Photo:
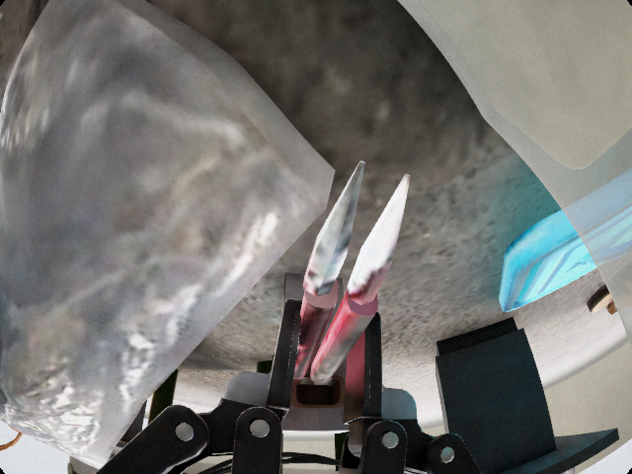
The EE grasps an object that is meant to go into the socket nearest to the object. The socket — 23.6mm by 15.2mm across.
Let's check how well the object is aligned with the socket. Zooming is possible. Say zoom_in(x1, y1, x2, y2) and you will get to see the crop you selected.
zoom_in(210, 260, 370, 420)
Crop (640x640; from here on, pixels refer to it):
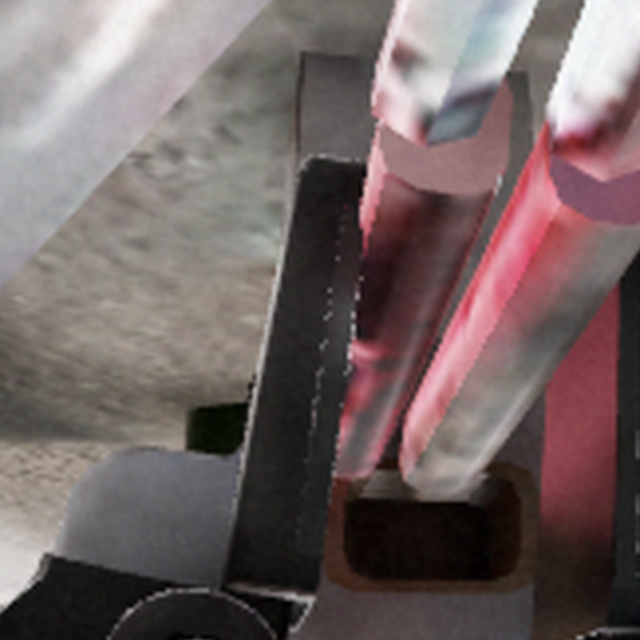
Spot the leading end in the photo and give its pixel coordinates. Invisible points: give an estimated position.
x=394, y=436
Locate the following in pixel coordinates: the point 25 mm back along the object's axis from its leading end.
x=434, y=352
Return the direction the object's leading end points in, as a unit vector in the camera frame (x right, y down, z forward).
[-0.19, 0.75, 0.64]
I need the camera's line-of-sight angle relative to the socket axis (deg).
15.9
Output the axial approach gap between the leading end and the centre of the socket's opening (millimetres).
12.4
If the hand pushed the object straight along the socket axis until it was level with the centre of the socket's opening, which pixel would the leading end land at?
x=379, y=461
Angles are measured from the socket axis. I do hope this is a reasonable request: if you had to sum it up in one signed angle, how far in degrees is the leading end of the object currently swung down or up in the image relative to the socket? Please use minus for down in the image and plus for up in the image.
-5.0°
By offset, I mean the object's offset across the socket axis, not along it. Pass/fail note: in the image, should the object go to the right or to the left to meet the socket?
To the right
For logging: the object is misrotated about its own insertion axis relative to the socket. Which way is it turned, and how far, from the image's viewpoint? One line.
clockwise 6.9 degrees
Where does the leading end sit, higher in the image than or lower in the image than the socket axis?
Higher
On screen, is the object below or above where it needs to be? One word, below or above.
above
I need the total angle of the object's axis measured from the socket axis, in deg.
5.0
